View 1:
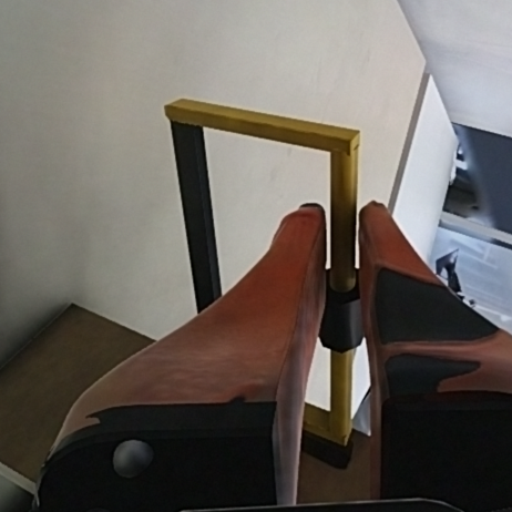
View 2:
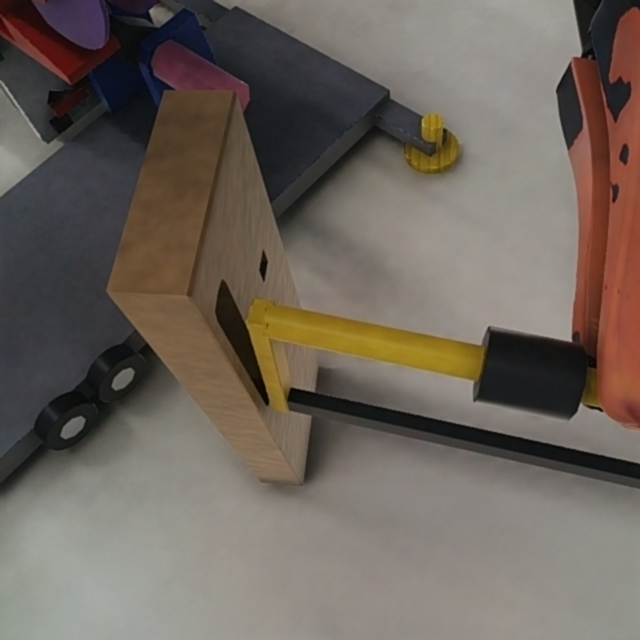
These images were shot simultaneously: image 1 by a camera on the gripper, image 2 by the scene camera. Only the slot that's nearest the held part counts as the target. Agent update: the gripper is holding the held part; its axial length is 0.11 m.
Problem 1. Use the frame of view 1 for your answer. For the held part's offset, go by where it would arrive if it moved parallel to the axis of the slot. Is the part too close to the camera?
No.

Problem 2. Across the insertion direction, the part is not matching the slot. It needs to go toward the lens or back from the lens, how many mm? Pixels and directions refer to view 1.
Toward the lens, 2 mm.

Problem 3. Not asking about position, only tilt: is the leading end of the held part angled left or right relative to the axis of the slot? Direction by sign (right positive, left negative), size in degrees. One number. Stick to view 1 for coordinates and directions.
0

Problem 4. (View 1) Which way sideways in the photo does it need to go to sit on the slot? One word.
left

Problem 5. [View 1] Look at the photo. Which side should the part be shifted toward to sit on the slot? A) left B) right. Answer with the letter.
A

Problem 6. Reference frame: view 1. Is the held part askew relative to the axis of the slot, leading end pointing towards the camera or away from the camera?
towards

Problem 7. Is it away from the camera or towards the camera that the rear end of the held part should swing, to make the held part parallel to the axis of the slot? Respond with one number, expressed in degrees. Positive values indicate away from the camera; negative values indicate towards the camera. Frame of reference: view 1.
-8

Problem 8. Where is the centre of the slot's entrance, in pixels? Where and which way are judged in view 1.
(274, 421)

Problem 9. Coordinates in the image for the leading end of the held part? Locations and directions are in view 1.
(275, 407)

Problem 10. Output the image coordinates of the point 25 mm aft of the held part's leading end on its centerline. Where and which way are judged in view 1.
(271, 355)

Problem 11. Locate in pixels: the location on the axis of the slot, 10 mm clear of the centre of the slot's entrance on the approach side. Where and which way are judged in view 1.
(273, 405)

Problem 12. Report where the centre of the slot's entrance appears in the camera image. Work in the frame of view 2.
(248, 352)

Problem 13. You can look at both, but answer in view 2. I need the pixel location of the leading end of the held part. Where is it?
(264, 362)

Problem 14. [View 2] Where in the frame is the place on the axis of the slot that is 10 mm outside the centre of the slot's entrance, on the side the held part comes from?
(289, 355)

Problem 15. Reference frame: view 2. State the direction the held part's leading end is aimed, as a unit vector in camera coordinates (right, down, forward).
[-0.97, -0.20, 0.13]

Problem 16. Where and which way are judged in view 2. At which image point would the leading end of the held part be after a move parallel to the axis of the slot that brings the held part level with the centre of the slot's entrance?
(247, 361)

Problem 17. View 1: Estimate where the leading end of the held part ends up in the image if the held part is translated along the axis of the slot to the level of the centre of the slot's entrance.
(275, 414)
